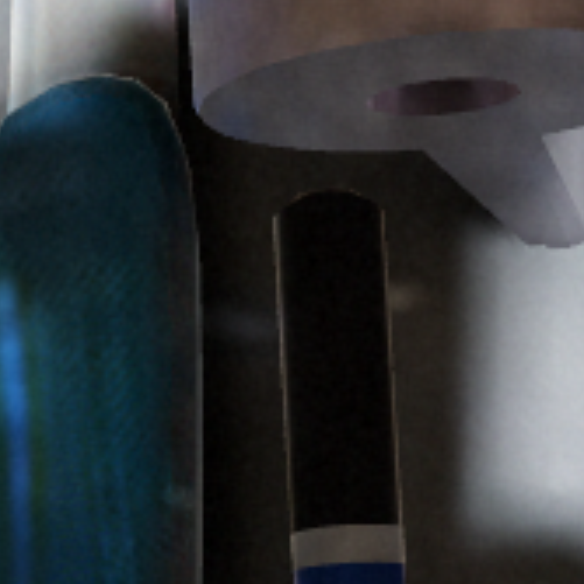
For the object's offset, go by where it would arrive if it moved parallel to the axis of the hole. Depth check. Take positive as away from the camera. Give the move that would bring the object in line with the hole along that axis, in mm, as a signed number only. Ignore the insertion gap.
+6

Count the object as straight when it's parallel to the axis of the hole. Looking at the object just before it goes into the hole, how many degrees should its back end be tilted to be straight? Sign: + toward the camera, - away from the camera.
-6°

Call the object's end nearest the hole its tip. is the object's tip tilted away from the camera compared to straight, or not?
yes

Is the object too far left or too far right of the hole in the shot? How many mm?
Left, 8 mm

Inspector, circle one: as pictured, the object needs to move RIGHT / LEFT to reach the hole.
Right

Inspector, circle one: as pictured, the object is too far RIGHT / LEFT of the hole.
Left
